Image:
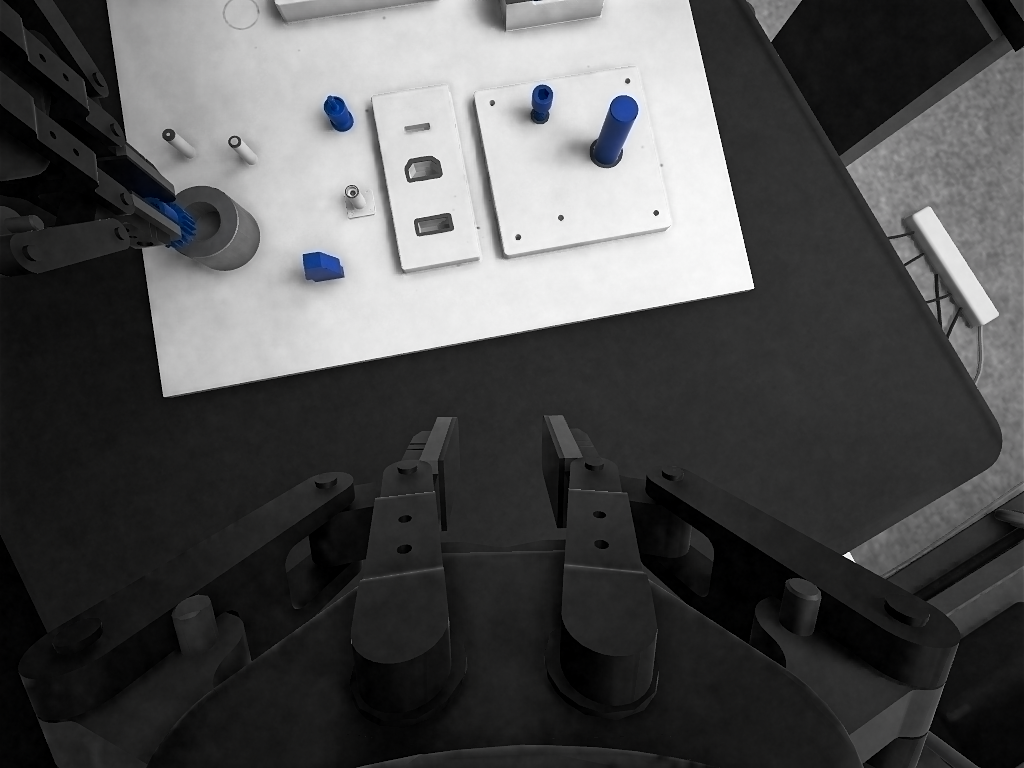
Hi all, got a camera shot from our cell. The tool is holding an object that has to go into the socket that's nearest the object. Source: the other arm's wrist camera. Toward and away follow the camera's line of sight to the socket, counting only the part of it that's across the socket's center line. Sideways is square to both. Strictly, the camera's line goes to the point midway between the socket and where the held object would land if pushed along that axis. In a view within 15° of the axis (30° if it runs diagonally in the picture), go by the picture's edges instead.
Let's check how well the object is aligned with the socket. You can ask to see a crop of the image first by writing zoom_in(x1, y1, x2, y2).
zoom_in(80, 190, 230, 340)
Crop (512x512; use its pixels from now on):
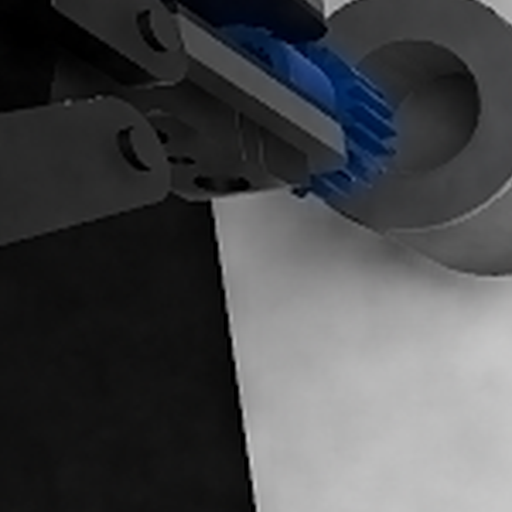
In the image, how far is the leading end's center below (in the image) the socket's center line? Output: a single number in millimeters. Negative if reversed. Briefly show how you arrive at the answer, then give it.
Leading end at (323, 133), socket at (410, 106)
Gap along the axis ≈ 13.1 mm
Pushed straight in, it lands at (379, 165)
Its miss has a component of 66.5 px down in the image
Scale that way ≈ 5.86 px/mm
Offset = 66.5 / 5.86 = 11.3 mm
Answer: +11.3
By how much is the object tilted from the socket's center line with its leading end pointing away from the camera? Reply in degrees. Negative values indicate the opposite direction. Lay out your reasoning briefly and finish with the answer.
If it were straight, the object would be seen about 40° from end-on
It's seen about 36° from end-on
Its back end leans 40 - 36 = 4° towards the camera, so its leading end points away from the camera
Answer: +4
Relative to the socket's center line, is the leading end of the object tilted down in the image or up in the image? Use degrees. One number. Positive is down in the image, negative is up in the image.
+5
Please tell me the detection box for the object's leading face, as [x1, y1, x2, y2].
[248, 68, 398, 200]
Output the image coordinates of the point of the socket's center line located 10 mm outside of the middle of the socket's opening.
(369, 80)
